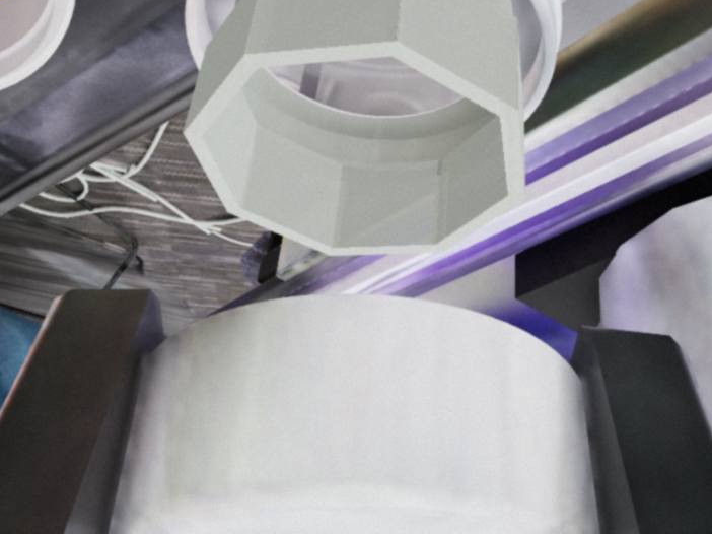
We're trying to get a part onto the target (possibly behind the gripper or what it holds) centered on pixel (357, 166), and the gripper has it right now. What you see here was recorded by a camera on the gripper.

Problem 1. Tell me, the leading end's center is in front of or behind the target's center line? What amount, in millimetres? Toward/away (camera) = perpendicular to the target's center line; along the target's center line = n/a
Behind, 6.8 mm
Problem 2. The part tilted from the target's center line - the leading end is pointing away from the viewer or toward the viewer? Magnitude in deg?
Away, 4 deg
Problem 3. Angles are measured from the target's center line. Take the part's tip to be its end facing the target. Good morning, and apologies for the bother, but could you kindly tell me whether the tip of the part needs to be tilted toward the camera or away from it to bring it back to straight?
Toward
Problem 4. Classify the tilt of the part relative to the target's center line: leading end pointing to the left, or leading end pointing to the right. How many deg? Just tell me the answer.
Left, 4 deg
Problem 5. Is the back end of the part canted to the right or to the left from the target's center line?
Right
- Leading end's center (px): (360, 414)
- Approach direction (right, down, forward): [0.10, -0.83, 0.55]
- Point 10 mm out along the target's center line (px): (344, 268)
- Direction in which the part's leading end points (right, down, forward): [0.03, -0.80, 0.60]
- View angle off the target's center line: 52 deg
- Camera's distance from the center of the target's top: 7.2 cm
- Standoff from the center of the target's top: 19.0 mm
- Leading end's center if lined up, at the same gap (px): (331, 375)
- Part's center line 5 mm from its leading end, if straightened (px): (353, 477)
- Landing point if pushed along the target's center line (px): (380, 216)
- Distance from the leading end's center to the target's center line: 7.2 mm
